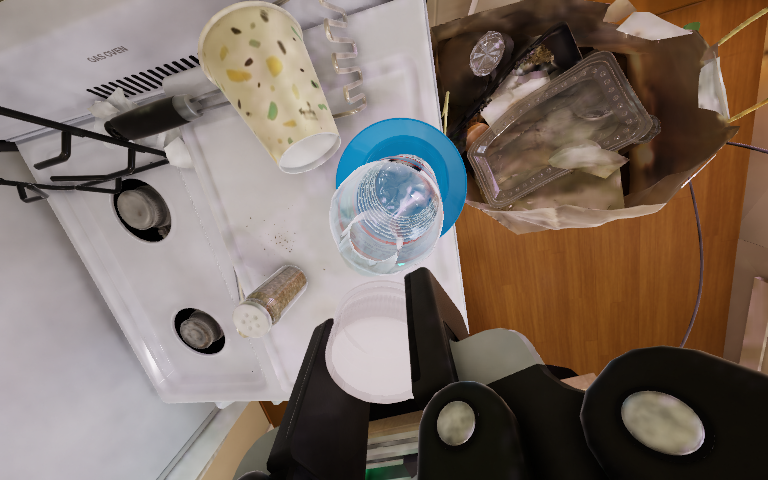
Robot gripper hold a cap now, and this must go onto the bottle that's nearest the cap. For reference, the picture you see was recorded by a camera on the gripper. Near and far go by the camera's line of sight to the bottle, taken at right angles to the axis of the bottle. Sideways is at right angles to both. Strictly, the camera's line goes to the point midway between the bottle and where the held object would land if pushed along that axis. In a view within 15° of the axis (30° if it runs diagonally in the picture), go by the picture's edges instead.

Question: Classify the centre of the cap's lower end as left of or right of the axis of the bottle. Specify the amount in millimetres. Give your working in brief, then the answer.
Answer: Leading end at [384, 324], bottle at [368, 249]
Gap along the axis ≈ 35.6 mm
Pushed straight on, it lands at [397, 270]
Its miss has a component of 35.1 px right
Scale that way ≈ 2.5 px/mm
Offset = 35.1 / 2.5 = 14.0 mm
So: right, 14.0 mm

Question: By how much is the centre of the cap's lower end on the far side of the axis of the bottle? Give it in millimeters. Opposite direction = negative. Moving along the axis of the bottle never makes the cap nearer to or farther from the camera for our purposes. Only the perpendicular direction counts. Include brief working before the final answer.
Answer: Leading end at [384, 324], bottle at [368, 249]
Gap along the axis ≈ 35.6 mm
Pushed straight on, it lands at [397, 270]
Its miss has a component of 8.8 px away from the camera
Scale that way ≈ 2.27 px/mm
Offset = 8.8 / 2.27 = 3.9 mm
So: 3.9
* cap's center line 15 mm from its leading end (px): [380, 365]
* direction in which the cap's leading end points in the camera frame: [0.06, -0.35, 0.93]
